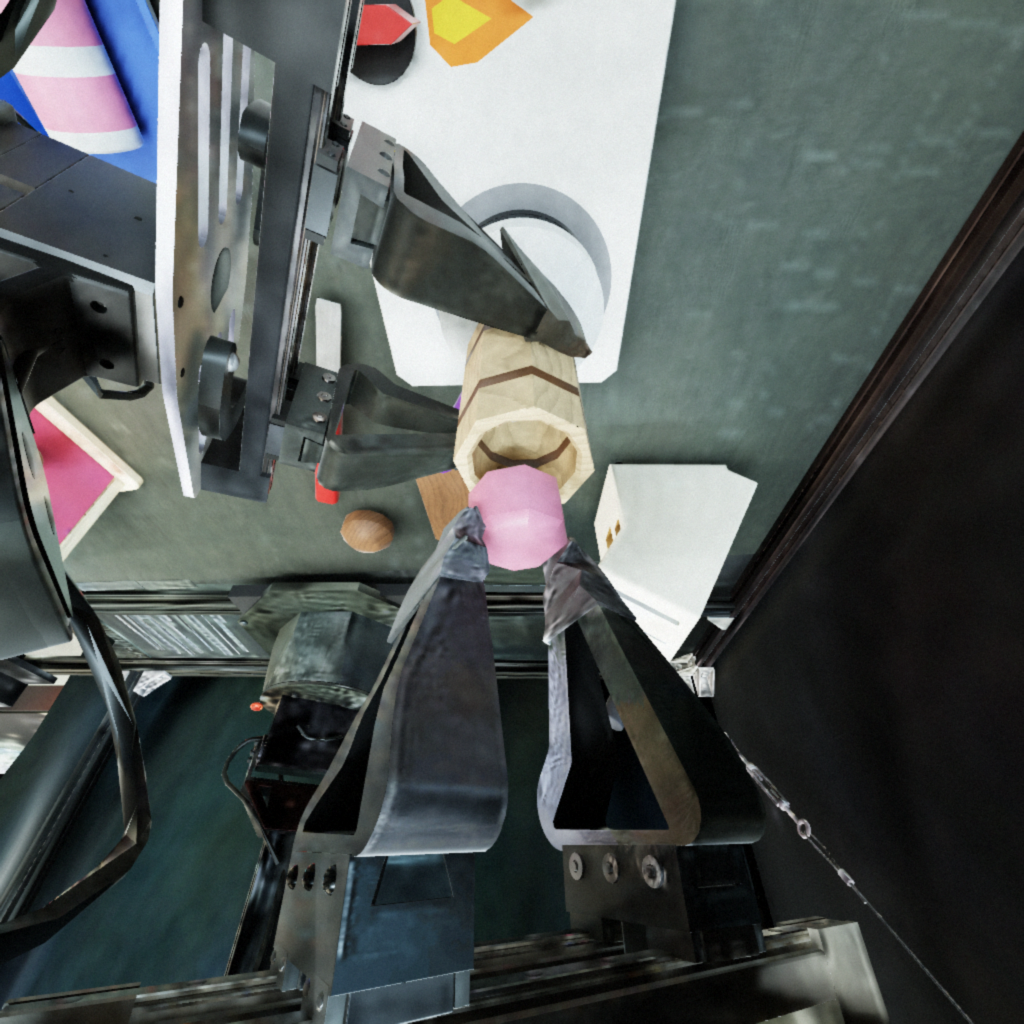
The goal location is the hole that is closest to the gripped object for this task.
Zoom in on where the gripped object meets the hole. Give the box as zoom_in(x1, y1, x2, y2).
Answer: zoom_in(350, 320, 600, 570)
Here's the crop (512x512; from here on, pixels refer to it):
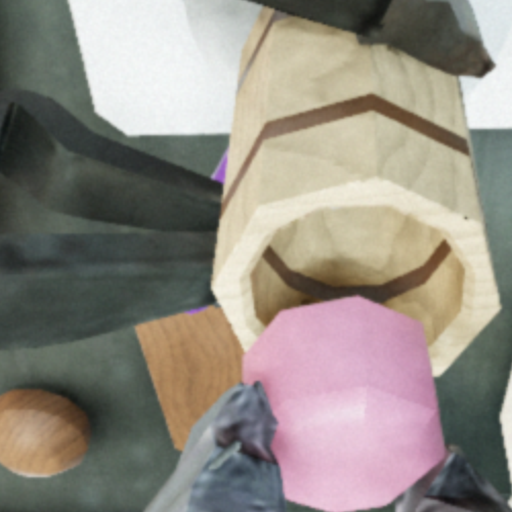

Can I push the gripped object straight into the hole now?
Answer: Not yet. Tilt the gripped object's tail end 3° left and 4° to the near side, pivoting on its leading end. Move the gripped object 3.4 mm right and 3.4 mm to the near side. Then push it straight in.

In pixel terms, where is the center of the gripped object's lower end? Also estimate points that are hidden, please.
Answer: [337, 340]

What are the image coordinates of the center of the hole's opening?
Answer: [358, 298]

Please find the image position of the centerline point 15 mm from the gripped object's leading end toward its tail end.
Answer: [343, 418]

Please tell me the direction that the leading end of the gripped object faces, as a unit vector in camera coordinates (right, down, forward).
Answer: [-0.06, -0.79, 0.62]

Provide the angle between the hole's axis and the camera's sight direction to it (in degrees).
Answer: 42°

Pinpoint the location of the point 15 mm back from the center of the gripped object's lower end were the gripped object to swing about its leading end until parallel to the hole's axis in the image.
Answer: [337, 414]

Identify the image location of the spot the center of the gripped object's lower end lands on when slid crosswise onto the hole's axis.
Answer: [359, 324]

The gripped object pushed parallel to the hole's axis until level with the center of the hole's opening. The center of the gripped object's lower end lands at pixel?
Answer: [337, 314]
